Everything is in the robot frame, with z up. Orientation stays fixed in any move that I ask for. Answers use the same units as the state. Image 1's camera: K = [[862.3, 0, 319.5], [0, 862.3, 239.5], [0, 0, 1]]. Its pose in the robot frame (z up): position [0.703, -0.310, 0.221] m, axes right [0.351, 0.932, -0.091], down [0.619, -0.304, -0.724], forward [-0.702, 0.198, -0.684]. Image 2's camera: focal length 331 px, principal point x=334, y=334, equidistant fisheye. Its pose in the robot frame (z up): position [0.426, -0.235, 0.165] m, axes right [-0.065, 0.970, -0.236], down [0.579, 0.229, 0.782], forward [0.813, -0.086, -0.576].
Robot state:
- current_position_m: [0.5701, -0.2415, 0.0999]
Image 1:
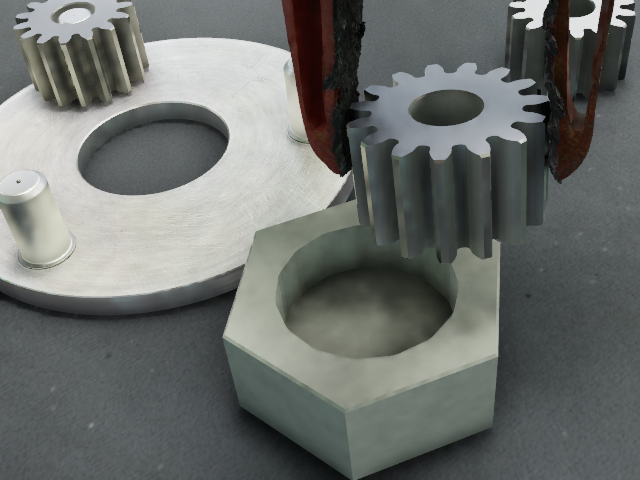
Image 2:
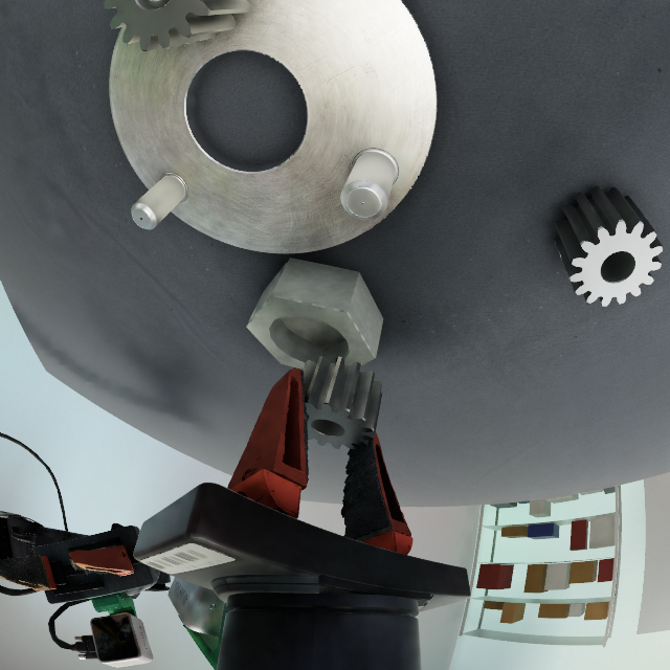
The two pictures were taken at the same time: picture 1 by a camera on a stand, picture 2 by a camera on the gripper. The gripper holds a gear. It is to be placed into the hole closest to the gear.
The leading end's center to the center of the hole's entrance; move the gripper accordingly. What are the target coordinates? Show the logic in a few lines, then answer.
Now at [0.5701, -0.2415, 0.0999]
Move by [-0.0016, -0.0214, -0.0183]
x: 0.5701 - 0.0016 = 0.5685
y: -0.2415 - 0.0214 = -0.2629
z: 0.0999 - 0.0183 = 0.0816
So: [0.5685, -0.2629, 0.0816]
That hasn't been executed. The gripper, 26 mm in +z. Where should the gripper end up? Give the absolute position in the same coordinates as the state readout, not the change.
[0.5701, -0.2415, 0.1259]
